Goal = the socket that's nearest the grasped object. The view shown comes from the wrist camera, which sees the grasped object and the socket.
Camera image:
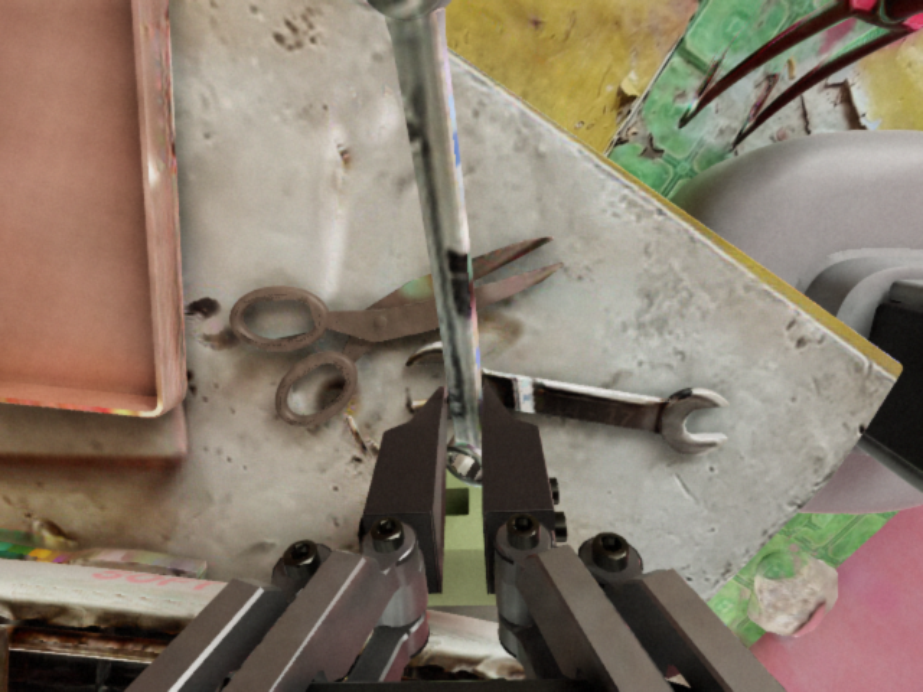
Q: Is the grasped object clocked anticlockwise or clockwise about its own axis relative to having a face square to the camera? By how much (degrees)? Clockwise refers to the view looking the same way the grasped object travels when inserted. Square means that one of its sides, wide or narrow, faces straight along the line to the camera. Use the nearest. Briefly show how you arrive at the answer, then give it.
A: Across its leading end, its midline runs from (460, 471) to (488, 481)
Square to the camera, that would run from (459, 478) to (489, 474)
So it's rolled about 33° clockwise
Final answer: clockwise, 33°
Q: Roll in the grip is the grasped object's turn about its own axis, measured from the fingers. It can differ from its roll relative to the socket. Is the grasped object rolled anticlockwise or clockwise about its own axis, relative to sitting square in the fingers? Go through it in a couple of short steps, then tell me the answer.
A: Across its leading end, its midline runs from (460, 471) to (488, 481)
Square in the fingers, that would run from (459, 477) to (490, 476)
So it's rolled about 27° clockwise
Final answer: clockwise
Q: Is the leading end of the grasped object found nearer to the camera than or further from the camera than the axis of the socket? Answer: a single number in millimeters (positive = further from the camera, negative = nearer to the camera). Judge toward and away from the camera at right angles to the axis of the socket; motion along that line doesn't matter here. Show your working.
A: Leading end at (474, 476), socket at (438, 501)
Gap along the axis ≈ 19.9 mm
Pushed straight in, it lands at (477, 511)
Its miss has a component of 15.5 px nearer to the camera
Scale that way ≈ 2.54 px/mm
Offset = 15.5 / 2.54 = 6.1 mm
Final answer: -6.1
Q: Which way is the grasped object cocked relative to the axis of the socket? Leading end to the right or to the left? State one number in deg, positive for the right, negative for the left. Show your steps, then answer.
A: Leading end at (474, 476)
50 mm back along its center line: (457, 355)
If it were straight, that would be at (464, 357)
The difference has a component of 5.6 px to the left
At about 3.93 px/mm, that's 5.6 / 3.93 = 1.4 mm
Its rear end leans asin(1.4 / 50) = 2° that way, so its leading end points to the right
Final answer: 2
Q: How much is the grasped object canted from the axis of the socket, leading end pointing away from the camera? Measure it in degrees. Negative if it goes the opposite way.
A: -1
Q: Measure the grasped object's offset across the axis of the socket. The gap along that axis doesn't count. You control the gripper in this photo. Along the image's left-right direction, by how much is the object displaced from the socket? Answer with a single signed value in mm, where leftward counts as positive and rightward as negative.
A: -13.0 mm
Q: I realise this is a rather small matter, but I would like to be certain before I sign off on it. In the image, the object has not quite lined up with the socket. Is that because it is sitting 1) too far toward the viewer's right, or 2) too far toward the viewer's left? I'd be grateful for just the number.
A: 1
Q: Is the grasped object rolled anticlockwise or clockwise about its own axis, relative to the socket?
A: clockwise
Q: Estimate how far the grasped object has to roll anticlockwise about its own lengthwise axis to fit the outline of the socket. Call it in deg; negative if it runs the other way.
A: 27
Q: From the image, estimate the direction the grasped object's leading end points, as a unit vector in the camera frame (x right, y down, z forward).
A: [0.10, 0.78, 0.61]
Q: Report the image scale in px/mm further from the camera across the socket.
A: 2.5
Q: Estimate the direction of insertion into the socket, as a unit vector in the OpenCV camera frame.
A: [0.07, 0.77, 0.63]
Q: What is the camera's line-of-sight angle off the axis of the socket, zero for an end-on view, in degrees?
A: 34°
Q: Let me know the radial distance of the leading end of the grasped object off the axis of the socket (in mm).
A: 14.3 mm
